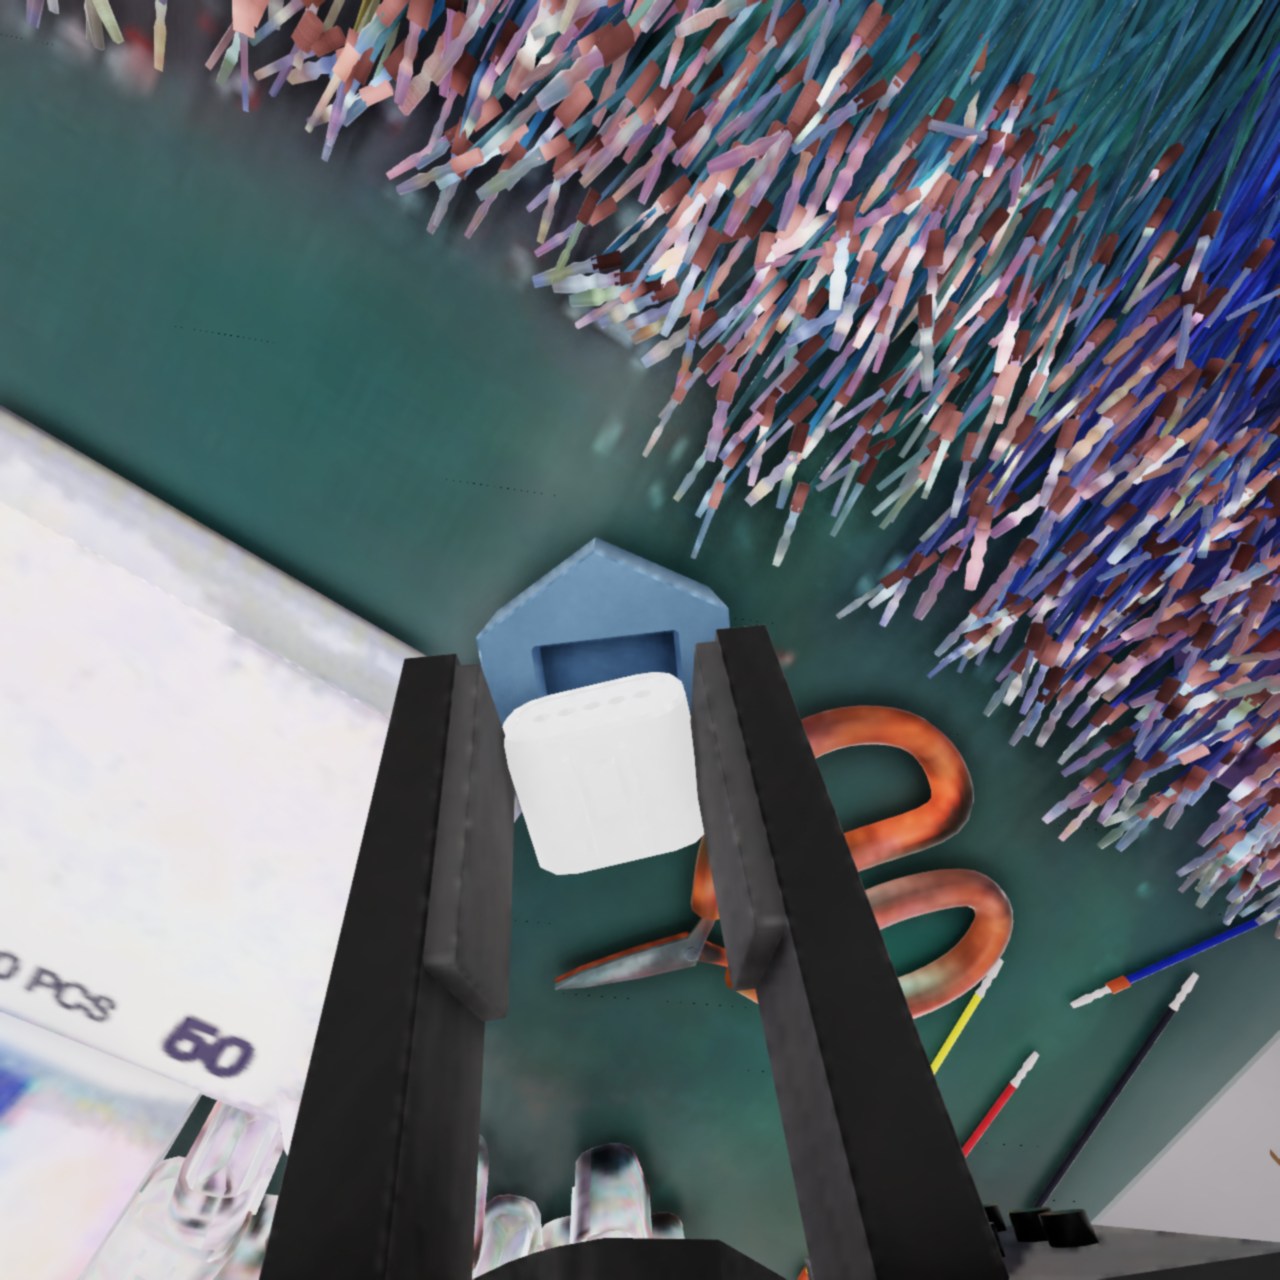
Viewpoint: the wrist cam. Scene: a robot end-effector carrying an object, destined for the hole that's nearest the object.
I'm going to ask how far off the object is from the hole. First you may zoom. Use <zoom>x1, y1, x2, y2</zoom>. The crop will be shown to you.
<zoom>470, 590, 730, 850</zoom>
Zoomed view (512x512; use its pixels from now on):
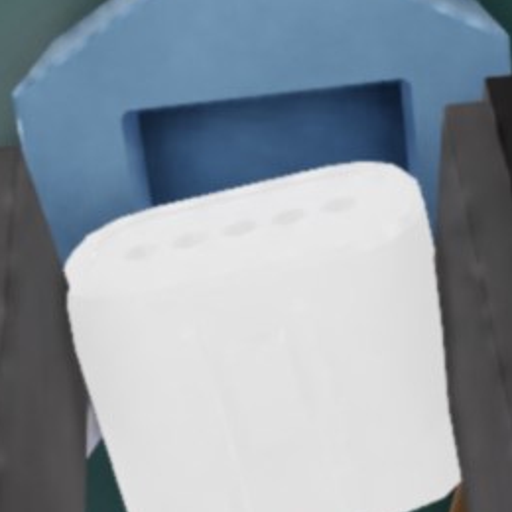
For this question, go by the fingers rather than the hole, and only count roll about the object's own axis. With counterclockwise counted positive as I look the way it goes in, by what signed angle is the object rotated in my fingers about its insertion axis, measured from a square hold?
8°
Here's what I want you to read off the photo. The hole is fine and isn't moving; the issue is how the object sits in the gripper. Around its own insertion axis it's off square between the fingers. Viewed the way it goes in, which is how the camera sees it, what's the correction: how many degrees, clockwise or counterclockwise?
8 degrees clockwise
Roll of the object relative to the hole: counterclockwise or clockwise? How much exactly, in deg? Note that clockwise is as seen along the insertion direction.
7 degrees counterclockwise
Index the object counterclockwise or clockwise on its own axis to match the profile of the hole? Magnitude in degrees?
7 degrees clockwise
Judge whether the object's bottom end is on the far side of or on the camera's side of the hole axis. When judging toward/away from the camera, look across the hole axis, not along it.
far side
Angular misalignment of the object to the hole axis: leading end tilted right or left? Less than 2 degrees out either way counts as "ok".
ok
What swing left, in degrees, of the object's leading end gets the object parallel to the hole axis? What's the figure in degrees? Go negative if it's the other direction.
0
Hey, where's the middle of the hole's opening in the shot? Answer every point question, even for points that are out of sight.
[278, 202]
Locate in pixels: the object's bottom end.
[271, 300]
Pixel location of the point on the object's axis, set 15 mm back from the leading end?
[273, 382]
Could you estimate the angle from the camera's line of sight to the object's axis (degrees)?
25
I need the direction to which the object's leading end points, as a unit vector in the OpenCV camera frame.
[-0.06, -0.27, 0.96]
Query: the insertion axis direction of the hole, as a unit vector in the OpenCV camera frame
[-0.05, -0.25, 0.97]
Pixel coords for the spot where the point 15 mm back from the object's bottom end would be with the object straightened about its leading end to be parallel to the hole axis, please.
[272, 379]
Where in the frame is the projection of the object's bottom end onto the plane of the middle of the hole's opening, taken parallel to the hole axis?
[270, 222]
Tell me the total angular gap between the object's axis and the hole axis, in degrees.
1
